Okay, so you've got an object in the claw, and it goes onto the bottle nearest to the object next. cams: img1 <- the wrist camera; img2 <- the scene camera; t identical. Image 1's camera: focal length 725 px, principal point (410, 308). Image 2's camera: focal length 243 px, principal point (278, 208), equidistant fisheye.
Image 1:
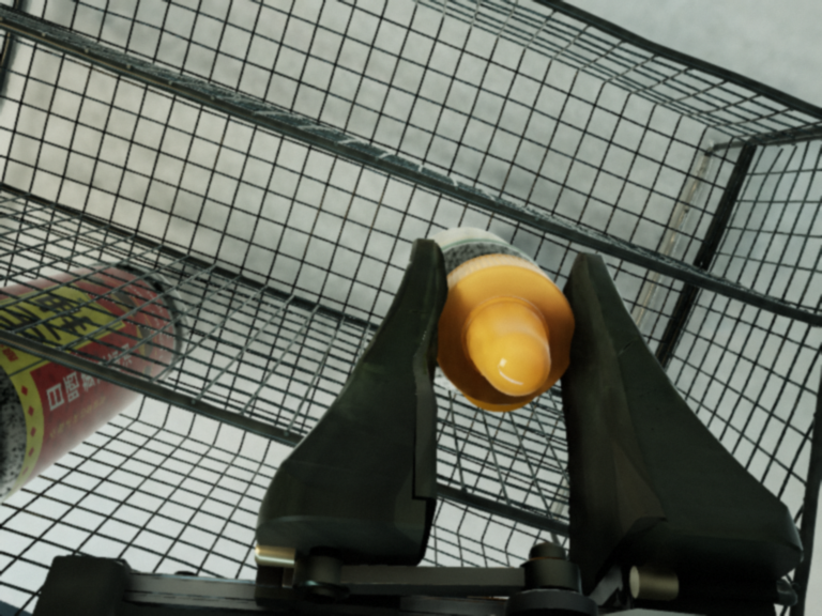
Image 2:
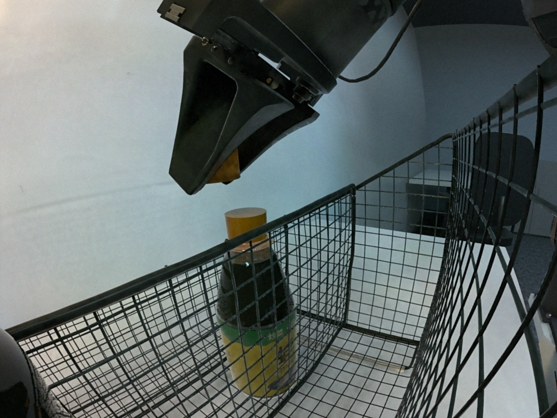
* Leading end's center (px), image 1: (496, 319)
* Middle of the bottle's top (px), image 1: (501, 366)
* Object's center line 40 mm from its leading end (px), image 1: (516, 361)
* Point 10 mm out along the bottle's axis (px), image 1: (505, 376)
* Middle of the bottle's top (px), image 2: (245, 212)
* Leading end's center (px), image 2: (215, 180)
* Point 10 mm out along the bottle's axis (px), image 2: (243, 195)
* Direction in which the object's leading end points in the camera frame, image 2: [0.06, 0.97, 0.25]
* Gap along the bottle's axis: 20.3 mm
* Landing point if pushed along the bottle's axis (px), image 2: (218, 213)
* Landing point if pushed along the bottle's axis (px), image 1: (487, 305)
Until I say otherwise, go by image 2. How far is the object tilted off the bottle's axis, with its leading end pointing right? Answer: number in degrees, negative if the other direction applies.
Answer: 1
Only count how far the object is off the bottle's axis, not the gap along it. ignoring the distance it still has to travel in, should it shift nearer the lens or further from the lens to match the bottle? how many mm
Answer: nearer the lens, 4.2 mm
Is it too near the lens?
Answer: No
